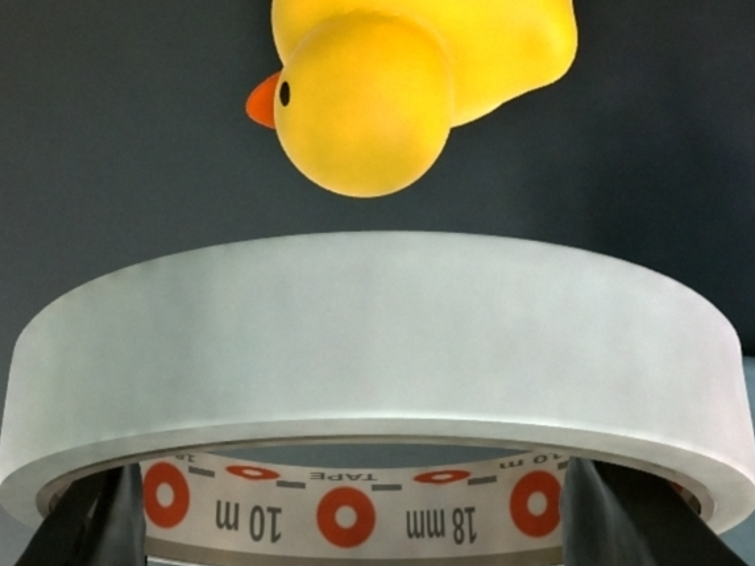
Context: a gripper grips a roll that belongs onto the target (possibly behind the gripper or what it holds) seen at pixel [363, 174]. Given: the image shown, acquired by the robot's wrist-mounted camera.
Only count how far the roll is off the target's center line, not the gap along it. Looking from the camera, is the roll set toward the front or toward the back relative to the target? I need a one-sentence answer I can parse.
It is set toward the front.
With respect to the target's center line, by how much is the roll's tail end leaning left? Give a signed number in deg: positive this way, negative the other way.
-1
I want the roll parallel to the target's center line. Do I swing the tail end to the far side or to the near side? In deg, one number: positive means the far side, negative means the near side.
-8
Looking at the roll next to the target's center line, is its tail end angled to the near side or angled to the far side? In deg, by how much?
Far side, 8°
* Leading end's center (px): (362, 391)
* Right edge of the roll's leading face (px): (717, 391)
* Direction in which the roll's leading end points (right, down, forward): [0.04, -0.93, 0.37]
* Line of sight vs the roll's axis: 70°
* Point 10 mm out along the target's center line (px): (362, 226)
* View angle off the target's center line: 49°
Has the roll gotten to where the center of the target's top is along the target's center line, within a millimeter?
No
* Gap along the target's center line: 39.0 mm
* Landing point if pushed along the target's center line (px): (365, 163)
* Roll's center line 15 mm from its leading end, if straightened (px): (360, 498)
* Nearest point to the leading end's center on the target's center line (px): (359, 399)
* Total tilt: 8°
